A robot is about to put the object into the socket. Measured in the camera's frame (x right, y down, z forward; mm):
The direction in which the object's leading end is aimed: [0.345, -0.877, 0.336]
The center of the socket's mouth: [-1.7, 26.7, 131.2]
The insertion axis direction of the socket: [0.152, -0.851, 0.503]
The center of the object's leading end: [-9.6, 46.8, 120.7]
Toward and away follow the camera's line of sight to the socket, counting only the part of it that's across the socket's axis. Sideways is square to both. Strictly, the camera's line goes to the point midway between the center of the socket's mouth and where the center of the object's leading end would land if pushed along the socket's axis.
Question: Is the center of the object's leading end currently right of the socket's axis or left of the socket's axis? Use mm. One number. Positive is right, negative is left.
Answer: -4.3
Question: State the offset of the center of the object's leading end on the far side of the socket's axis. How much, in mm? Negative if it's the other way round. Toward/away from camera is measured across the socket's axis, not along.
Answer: 1.6
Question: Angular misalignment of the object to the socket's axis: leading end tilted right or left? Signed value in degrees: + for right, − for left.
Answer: 10.8
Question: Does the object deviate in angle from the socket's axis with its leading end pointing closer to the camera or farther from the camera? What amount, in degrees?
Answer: 10.1° closer
